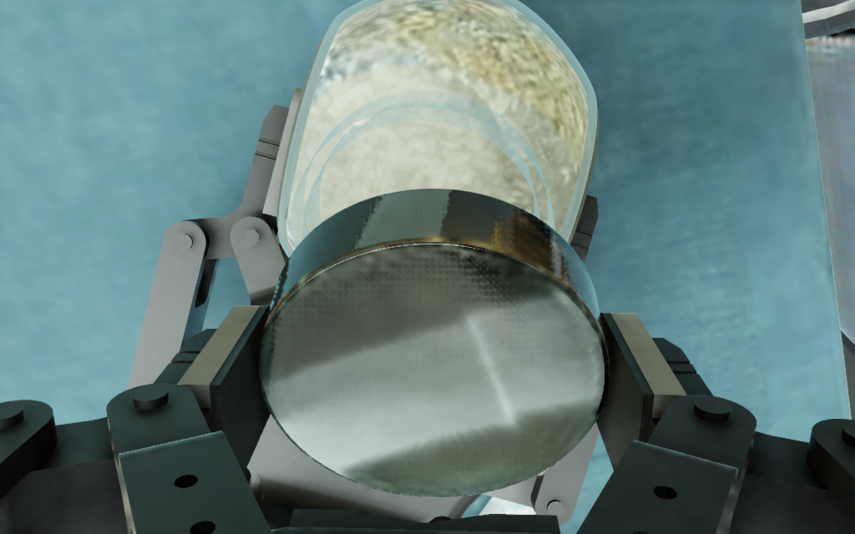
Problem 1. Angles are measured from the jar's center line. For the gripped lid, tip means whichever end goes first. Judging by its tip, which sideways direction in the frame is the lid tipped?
Left

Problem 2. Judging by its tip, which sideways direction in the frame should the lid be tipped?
Right

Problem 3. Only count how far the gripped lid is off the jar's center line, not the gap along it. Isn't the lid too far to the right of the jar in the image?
Yes

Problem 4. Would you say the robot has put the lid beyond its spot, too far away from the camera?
Yes

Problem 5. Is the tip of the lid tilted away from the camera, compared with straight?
No

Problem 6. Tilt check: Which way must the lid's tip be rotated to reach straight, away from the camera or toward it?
The tip must be rotated 11° away from the camera.
